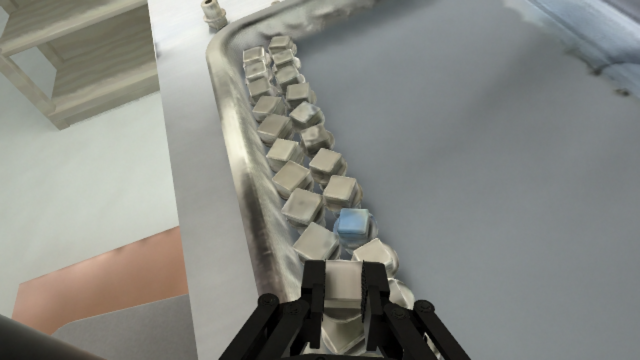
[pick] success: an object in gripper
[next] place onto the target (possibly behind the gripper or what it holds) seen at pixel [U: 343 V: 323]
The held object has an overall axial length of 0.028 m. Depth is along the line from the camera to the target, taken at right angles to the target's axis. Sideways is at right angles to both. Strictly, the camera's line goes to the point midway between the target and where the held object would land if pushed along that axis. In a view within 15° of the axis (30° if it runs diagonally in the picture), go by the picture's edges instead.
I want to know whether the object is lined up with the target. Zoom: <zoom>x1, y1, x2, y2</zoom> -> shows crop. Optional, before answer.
<zoom>300, 240, 420, 360</zoom>
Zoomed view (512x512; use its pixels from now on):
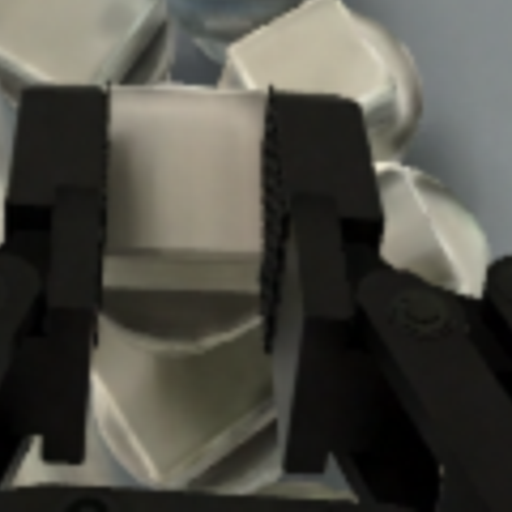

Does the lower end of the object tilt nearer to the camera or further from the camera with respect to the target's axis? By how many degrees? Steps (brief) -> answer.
Lower end at [169, 270]
20 mm back along its center line: [178, 200]
If it were straight, that would be at [134, 196]
The difference has a component of 21.7 px nearer to the camera
At about 9.21 px/mm, that's 21.7 / 9.21 = 2.4 mm
Its tail end leans asin(2.4 / 20) = 7° that way, so its lower end points further from the camera
Final answer: Further, 7 degrees

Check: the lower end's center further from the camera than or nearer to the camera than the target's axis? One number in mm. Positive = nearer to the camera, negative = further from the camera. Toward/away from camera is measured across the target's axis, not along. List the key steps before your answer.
Lower end at [169, 270], target at [184, 354]
Gap along the axis ≈ 15.1 mm
Pushed straight on, it lands at [192, 318]
Its miss has a component of 28.6 px further from the camera
Scale that way ≈ 8.45 px/mm
Offset = 28.6 / 8.45 = 3.4 mm
Final answer: -3.4

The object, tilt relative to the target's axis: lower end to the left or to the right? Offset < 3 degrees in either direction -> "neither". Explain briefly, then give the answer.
Lower end at [169, 270]
20 mm back along its center line: [178, 200]
If it were straight, that would be at [134, 196]
The difference has a component of 37.7 px to the right
At about 9.92 px/mm, that's 37.7 / 9.92 = 3.8 mm
Its tail end leans asin(3.8 / 20) = 11° that way, so its lower end points to the left
Final answer: Left
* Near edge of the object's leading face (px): [208, 352]
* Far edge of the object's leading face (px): [132, 191]
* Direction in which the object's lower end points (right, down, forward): [-0.01, 0.60, 0.80]
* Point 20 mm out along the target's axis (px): [152, 291]
